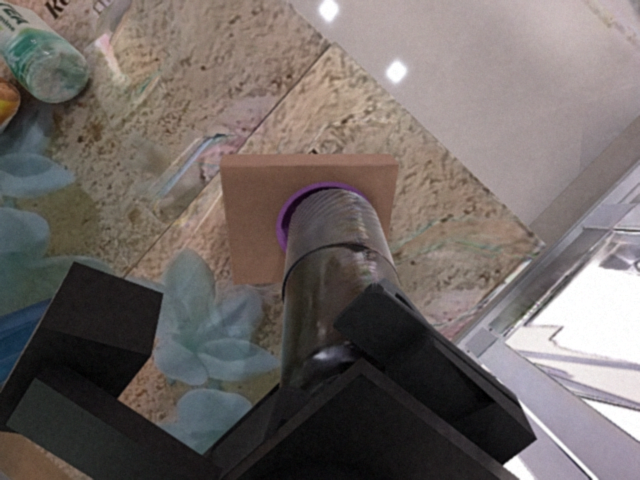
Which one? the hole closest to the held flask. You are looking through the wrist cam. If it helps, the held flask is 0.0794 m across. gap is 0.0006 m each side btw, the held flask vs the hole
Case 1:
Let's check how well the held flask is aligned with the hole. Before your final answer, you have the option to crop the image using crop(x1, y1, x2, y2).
crop(210, 120, 500, 410)
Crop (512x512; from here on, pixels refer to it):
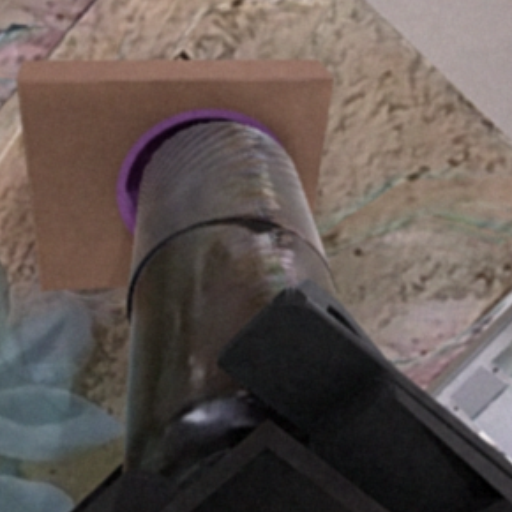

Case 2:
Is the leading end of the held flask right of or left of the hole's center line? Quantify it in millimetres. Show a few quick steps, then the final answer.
Leading end at (219, 197), hole at (205, 191)
Gap along the axis ≈ 7.9 mm
Pushed straight in, it lands at (217, 189)
Its miss has a component of 11.8 px right
Scale that way ≈ 1.98 px/mm
Offset = 11.8 / 1.98 = 6.0 mm
So: Right, 6.0 mm

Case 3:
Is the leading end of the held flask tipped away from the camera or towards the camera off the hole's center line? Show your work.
Leading end at (219, 197)
50 mm back along its center line: (225, 248)
If it were straight, that would be at (237, 255)
The difference has a component of 9.2 px towards the camera
At about 1.88 px/mm, that's 9.2 / 1.88 = 4.9 mm
Its tail end leans asin(4.9 / 50) = 6° that way, so its leading end points away from the camera
So: Away

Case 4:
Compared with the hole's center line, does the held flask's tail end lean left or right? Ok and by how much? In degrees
Left, 5°
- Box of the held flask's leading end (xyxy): [139, 121, 299, 265]
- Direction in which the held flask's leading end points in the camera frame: [-0.02, -0.46, 0.89]
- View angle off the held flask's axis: 26°
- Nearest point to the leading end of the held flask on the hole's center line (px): (207, 199)
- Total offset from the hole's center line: 6.0 mm
